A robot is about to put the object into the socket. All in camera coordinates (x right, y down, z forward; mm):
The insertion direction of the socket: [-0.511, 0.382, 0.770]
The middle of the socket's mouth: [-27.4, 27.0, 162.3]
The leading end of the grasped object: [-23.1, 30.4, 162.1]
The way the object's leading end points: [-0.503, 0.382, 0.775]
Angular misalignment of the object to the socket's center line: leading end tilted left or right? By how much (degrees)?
right, 1 degree

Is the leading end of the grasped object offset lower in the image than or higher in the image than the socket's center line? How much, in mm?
lower, 3 mm

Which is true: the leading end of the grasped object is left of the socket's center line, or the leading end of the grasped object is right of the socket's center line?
right
